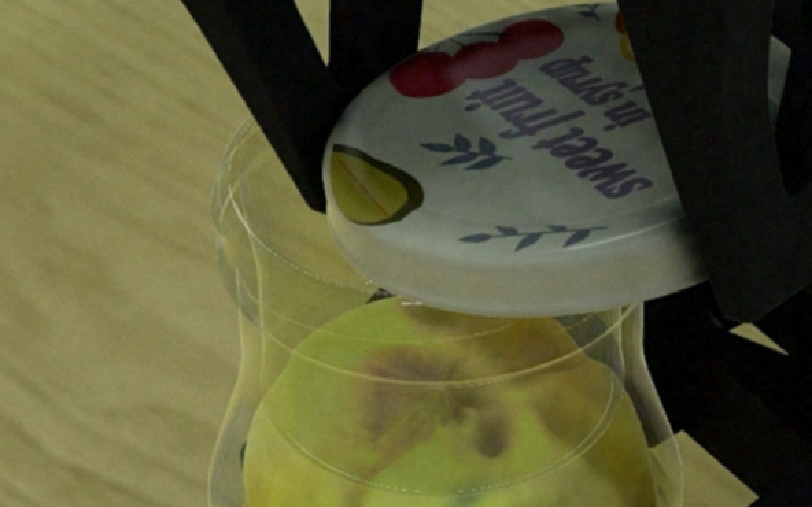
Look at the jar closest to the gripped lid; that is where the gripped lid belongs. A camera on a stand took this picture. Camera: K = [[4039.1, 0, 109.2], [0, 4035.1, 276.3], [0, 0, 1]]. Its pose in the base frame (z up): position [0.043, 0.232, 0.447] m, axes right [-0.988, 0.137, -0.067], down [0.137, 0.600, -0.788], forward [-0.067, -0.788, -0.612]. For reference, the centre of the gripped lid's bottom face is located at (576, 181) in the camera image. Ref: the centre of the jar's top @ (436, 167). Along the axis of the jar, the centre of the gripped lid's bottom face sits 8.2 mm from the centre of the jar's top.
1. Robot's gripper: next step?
Swing the gripped lid's top 8° to the right and 6° toward the viewer, pivoting on its lower end. Shift the gripped lid 16.7 mm to the left and 14.2 mm away from the viewer. Then guide it straight on.
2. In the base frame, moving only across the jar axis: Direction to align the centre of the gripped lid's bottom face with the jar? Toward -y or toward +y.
-y
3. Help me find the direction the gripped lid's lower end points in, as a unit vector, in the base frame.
[-0.12, 0.13, -0.99]
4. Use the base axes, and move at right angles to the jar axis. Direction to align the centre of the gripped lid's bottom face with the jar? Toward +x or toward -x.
+x
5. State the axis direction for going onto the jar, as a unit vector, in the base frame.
[0.00, 0.00, -1.00]
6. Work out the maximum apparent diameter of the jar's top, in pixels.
435 px
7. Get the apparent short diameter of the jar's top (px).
255 px
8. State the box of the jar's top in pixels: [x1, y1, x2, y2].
[220, 45, 652, 300]
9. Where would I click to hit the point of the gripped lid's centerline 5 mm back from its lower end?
(570, 145)
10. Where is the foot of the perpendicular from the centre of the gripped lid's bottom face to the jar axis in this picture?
(435, 113)
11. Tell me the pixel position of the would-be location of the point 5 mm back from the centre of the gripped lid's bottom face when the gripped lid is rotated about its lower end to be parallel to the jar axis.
(576, 147)
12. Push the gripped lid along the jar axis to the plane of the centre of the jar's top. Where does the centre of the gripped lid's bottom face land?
(576, 236)
